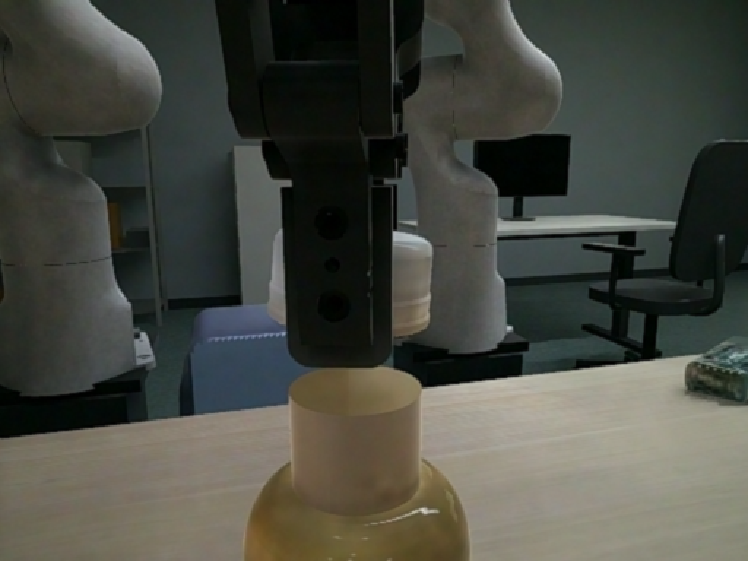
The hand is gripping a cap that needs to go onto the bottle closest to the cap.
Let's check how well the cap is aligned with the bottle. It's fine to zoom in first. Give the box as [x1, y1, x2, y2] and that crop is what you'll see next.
[170, 260, 460, 550]
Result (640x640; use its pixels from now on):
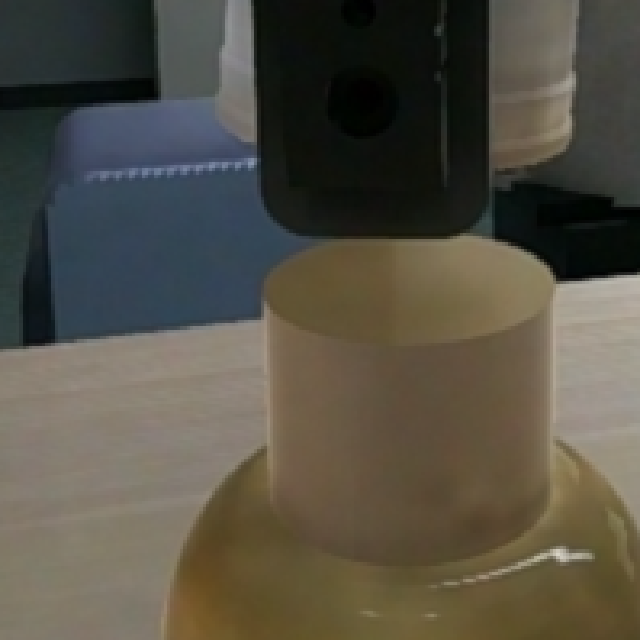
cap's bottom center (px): (394, 121)
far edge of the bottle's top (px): (408, 230)
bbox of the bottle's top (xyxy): [262, 231, 555, 344]
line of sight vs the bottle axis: 68 deg
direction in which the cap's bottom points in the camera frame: [-0.08, 0.98, 0.18]
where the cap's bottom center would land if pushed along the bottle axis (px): (397, 284)
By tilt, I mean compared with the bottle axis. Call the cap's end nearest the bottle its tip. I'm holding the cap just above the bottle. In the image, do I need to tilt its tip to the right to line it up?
Yes
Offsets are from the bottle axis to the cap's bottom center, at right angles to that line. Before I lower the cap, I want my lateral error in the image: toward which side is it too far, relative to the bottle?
The left.
